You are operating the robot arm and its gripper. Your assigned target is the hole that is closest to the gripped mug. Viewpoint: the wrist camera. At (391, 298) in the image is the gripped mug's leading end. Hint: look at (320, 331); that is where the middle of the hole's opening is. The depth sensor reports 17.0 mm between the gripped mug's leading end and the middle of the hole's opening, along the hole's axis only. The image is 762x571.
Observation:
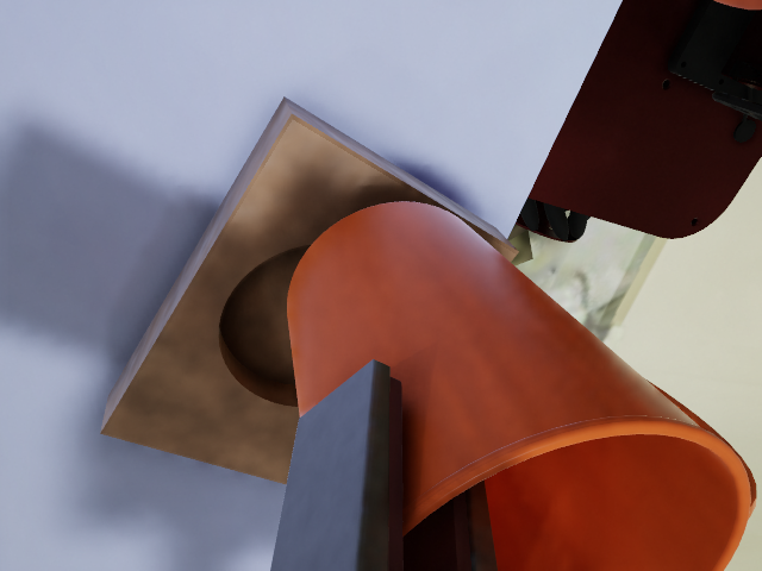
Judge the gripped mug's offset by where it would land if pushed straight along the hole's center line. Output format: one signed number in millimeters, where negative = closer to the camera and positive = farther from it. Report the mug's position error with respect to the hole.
-14.9
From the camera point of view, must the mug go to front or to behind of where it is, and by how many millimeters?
To behind, 14.9 mm
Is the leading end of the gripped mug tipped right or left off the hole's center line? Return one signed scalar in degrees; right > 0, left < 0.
-1.2
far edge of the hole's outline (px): (348, 399)
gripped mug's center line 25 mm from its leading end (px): (414, 341)
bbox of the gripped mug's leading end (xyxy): [287, 200, 488, 380]
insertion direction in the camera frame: [-0.24, -0.50, 0.83]
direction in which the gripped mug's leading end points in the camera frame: [-0.26, -0.49, 0.83]
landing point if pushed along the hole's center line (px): (378, 272)
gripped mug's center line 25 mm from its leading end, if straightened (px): (412, 342)
